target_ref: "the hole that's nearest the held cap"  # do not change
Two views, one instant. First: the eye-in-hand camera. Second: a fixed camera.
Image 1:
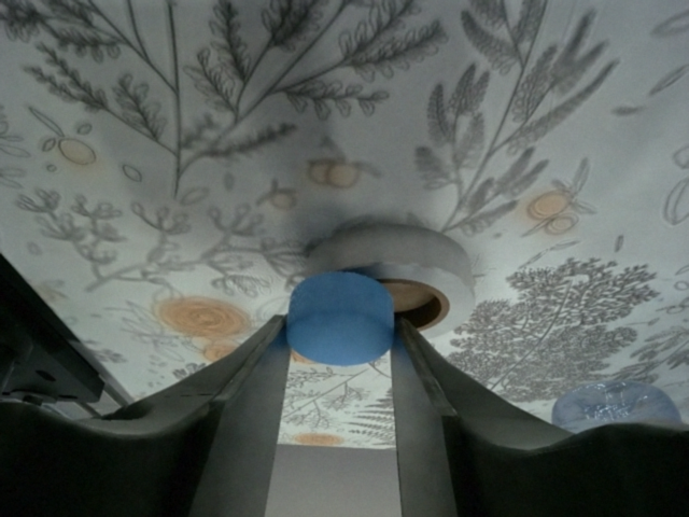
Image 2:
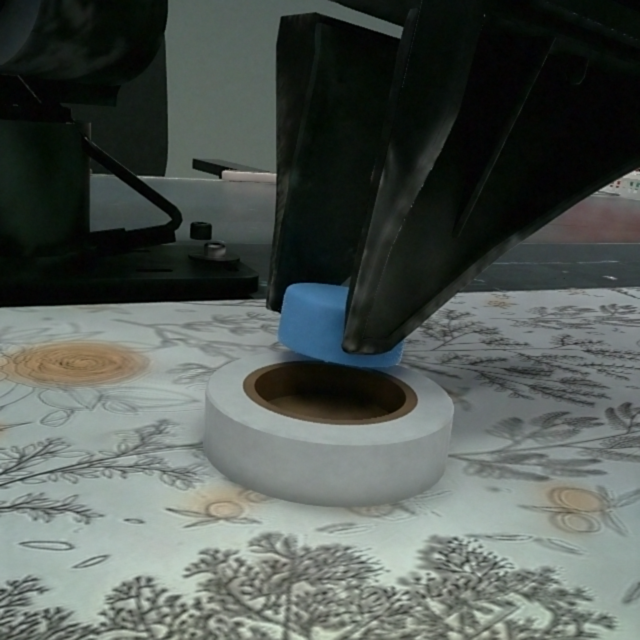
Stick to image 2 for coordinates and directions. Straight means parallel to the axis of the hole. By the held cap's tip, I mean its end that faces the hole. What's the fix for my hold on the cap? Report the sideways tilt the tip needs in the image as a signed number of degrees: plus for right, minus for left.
5°
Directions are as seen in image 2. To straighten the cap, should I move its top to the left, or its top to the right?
Top to the left
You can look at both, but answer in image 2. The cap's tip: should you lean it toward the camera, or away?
away
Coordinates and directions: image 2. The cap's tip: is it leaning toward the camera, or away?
toward
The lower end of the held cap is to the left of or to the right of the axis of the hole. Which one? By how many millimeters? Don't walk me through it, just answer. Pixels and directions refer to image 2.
right, 1.1 mm
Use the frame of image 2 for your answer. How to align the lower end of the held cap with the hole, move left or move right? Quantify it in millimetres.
left, 1.1 mm
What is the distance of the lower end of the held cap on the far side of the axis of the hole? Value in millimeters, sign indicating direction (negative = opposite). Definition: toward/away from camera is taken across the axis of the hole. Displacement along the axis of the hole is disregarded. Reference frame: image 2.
19.4
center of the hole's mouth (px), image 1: (387,310)
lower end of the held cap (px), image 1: (341,303)
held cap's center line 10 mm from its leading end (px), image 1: (340,330)
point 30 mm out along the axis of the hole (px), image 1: (390,398)
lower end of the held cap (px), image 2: (338,348)
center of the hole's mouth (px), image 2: (330,389)
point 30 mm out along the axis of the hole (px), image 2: (342,264)
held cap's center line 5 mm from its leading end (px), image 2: (342,330)
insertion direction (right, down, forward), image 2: [-0.08, 0.96, 0.27]
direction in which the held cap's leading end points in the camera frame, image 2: [-0.17, 0.96, 0.20]
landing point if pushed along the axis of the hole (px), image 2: (337,363)
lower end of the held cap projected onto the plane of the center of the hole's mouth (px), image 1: (341,292)
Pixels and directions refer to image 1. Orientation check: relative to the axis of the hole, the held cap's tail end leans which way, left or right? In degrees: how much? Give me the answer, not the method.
0°
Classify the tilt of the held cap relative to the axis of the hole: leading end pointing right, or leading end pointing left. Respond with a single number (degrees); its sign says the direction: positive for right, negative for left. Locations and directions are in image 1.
0
